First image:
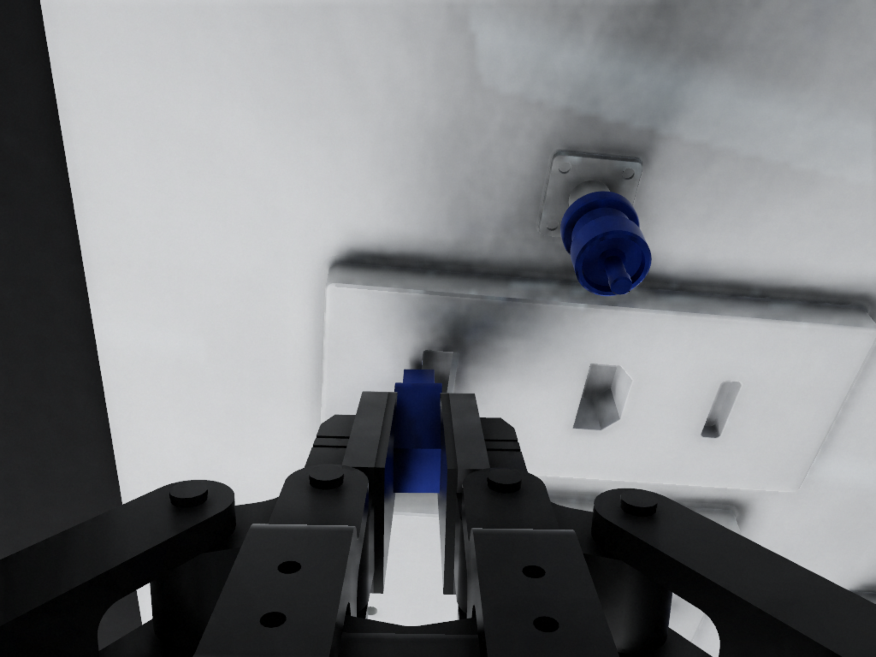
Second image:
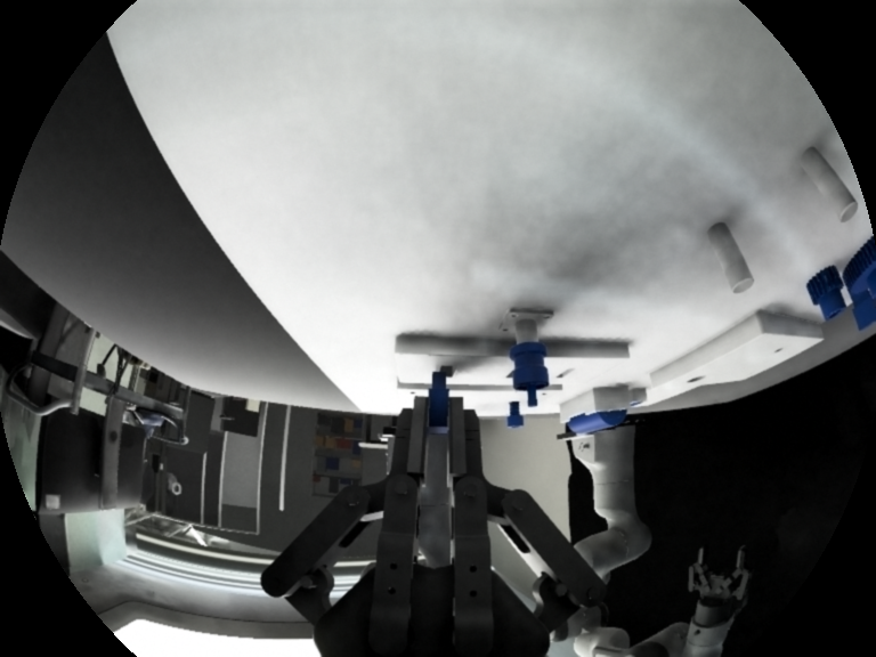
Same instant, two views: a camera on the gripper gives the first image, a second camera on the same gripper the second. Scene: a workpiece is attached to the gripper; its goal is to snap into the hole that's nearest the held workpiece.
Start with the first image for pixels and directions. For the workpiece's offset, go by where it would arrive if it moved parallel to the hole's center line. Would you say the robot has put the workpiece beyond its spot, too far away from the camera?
Yes

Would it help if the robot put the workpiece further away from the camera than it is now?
No

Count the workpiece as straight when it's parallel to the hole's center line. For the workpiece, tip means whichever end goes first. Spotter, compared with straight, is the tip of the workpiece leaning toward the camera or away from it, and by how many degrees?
Away from the camera, 13.8°

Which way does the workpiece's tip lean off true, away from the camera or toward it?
Away

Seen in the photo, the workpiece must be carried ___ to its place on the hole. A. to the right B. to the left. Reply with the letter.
A

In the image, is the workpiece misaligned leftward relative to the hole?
Yes

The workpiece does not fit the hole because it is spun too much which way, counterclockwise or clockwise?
counterclockwise

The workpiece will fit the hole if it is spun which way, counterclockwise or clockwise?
clockwise

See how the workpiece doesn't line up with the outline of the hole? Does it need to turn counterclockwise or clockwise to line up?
clockwise
